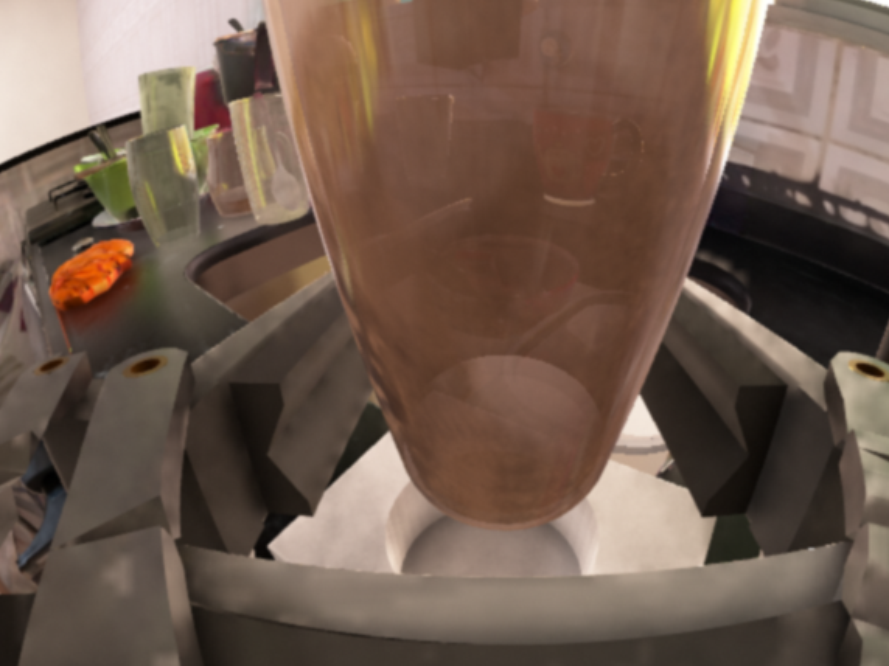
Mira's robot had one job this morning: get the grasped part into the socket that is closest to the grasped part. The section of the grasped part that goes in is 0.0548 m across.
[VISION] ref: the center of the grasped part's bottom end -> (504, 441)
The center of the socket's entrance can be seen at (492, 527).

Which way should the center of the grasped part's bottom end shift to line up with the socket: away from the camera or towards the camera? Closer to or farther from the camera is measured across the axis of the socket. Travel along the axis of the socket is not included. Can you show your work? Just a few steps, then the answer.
Leading end at (504, 441), socket at (492, 527)
Gap along the axis ≈ 20.0 mm
Pushed straight in, it lands at (502, 490)
Its miss has a component of 37.4 px away from the camera
Scale that way ≈ 2.91 px/mm
Offset = 37.4 / 2.91 = 12.9 mm
Answer: towards
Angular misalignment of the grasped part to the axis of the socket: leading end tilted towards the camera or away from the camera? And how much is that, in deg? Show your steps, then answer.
If it were straight, the grasped part would be seen about 45° from end-on
It's seen about 35° from end-on
Its rear end leans 45 - 35 = 10° towards the camera, so its leading end points away from the camera
Answer: away, 10°
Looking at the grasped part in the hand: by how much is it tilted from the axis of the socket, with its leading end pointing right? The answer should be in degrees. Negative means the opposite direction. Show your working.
Leading end at (504, 441)
50 mm back along its center line: (509, 275)
If it were straight, that would be at (511, 254)
The difference has a component of 2.6 px left
At about 5.44 px/mm, that's 2.6 / 5.44 = 0.5 mm
Its rear end leans asin(0.5 / 50) = 1° that way, so its leading end points right
Answer: 1
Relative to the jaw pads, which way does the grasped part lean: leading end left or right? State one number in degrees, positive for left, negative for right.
0
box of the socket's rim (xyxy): [385, 451, 598, 625]
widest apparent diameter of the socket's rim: 213 px
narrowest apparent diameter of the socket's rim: 173 px
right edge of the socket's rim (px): (598, 529)
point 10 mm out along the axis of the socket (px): (492, 505)
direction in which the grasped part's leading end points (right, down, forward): [0.00, 0.70, 0.72]
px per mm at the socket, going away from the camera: 3.1
